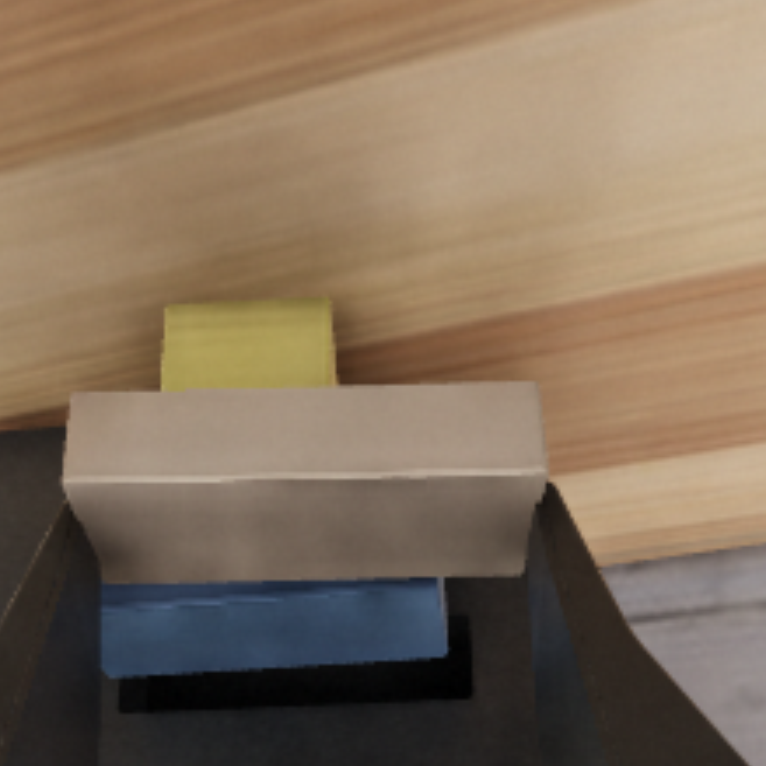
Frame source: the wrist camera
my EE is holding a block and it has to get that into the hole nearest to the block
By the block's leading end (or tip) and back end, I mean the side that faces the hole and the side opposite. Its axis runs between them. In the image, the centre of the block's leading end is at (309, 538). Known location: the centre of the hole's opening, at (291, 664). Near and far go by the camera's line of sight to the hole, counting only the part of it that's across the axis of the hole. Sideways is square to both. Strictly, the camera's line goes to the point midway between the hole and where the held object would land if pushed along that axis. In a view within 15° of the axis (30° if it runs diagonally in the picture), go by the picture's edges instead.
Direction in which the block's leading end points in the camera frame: [0.07, 0.49, 0.87]
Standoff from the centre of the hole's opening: 38.1 mm
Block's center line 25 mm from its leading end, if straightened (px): (277, 450)
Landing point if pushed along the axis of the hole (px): (346, 638)
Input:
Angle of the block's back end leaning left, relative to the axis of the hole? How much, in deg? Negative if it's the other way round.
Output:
-7
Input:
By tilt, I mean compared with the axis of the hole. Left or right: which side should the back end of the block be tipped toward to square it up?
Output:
Left
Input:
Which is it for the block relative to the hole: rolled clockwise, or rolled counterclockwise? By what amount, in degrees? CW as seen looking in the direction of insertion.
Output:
Counterclockwise, 1°
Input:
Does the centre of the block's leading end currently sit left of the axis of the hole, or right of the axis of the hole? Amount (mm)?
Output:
Right, 10.4 mm
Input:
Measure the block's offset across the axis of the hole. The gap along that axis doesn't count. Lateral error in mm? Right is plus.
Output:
10.4 mm
